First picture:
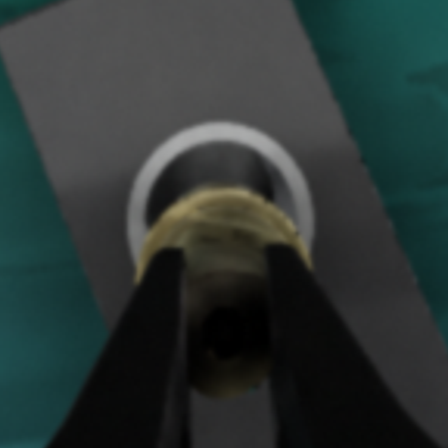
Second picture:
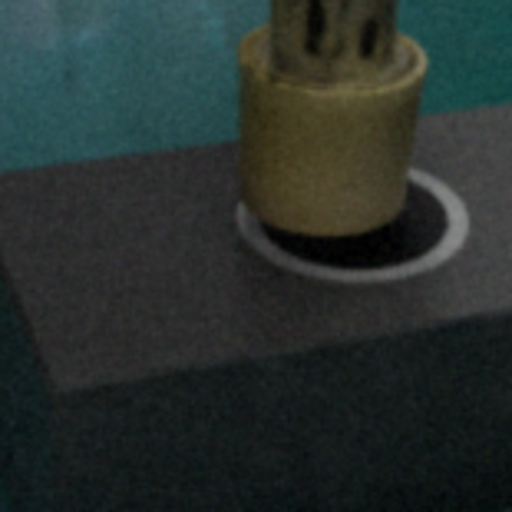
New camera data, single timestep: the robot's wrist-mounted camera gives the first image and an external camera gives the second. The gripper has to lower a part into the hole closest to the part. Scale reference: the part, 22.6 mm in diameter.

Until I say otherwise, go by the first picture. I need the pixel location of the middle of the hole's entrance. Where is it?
(221, 221)
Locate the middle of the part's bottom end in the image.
(223, 252)
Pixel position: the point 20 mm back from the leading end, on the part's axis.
(224, 284)
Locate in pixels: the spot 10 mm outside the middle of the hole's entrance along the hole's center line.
(228, 233)
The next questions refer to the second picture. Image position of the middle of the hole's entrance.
(353, 216)
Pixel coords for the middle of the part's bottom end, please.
(322, 199)
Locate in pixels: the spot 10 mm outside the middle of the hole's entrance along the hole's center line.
(358, 147)
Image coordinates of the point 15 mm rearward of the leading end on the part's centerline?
(330, 87)
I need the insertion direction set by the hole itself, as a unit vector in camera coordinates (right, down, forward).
[-0.12, 0.87, 0.48]
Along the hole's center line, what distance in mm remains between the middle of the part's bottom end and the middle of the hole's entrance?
2.2 mm
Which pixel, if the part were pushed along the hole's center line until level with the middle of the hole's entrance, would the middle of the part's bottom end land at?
(321, 214)
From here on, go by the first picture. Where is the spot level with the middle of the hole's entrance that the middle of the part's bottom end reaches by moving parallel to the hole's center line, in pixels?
(221, 249)
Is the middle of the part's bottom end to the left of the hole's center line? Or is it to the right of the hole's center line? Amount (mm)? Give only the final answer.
0.1 mm right
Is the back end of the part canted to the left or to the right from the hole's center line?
Left
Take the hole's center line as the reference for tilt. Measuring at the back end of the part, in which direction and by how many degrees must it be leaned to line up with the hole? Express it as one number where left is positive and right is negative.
-5°
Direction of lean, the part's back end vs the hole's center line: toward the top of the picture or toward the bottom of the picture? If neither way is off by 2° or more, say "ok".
ok
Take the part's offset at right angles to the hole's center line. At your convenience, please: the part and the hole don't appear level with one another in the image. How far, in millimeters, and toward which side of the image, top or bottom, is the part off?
Toward the bottom, 4.0 mm
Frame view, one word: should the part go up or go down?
up
